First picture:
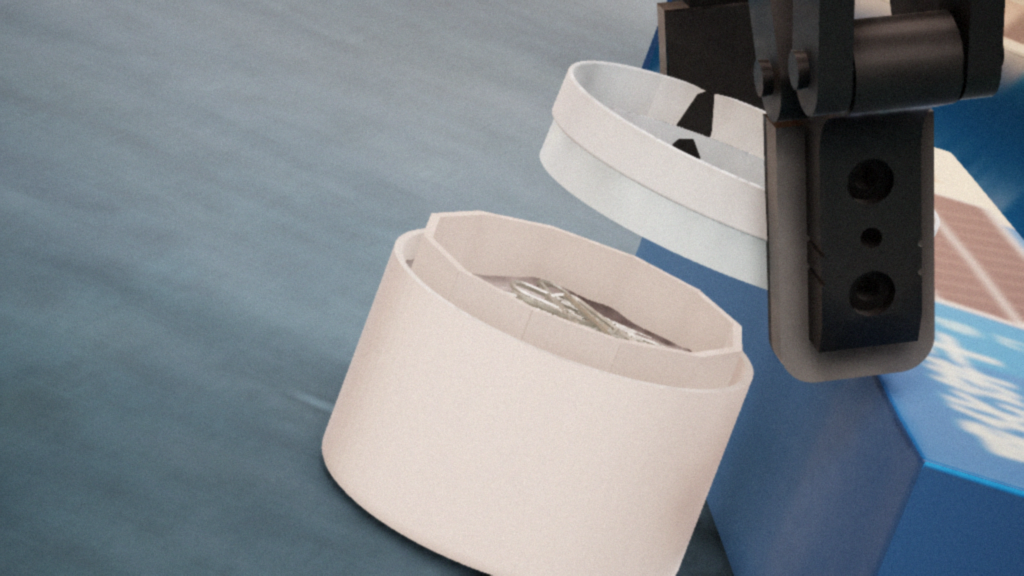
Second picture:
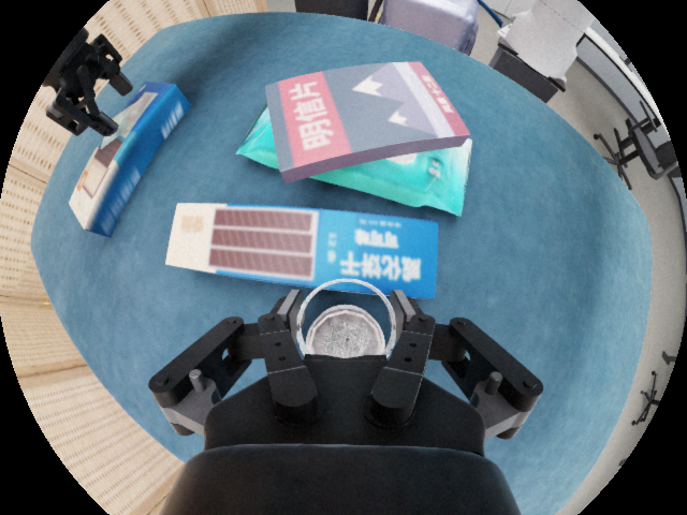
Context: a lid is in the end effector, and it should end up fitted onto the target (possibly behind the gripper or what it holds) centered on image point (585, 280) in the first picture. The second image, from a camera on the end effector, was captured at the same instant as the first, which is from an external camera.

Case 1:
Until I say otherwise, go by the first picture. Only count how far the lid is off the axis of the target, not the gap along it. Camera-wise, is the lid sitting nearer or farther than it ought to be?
farther
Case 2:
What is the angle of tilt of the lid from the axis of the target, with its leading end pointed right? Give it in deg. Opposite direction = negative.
-2.0
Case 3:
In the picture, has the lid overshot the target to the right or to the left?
It has overshot to the right.
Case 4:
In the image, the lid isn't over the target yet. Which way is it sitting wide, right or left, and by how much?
Right, 15.5 mm
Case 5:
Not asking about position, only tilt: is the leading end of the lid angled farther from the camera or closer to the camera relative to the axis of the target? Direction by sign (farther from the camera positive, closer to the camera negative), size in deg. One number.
-1.0
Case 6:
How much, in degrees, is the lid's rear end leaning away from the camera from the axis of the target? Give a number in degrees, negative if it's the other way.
1.0
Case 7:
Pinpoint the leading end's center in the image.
(719, 226)
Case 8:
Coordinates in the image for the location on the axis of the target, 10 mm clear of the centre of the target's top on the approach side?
(608, 218)
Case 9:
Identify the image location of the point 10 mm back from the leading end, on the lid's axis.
(746, 164)
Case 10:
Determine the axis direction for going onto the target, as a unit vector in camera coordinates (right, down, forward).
[-0.34, 0.90, 0.26]
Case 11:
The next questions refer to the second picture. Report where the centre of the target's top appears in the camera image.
(345, 347)
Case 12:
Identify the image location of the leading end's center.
(346, 327)
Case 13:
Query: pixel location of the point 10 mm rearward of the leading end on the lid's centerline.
(346, 328)
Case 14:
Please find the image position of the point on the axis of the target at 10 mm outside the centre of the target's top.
(345, 350)
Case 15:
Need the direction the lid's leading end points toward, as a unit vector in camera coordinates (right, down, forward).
[0.01, 0.19, 0.98]
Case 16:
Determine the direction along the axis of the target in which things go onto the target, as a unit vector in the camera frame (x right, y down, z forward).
[0.00, 0.15, 0.99]
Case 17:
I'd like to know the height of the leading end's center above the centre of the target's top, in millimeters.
13.8
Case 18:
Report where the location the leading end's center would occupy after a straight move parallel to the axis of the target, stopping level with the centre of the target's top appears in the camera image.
(346, 324)
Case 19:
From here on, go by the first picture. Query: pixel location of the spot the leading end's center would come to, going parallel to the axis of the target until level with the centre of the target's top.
(686, 311)
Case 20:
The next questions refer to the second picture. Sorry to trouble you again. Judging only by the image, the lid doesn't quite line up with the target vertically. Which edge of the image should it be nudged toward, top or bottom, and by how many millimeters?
Bottom, 16.2 mm
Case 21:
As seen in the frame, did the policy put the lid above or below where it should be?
Above
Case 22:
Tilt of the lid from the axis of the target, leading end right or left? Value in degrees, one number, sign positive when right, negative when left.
0.3
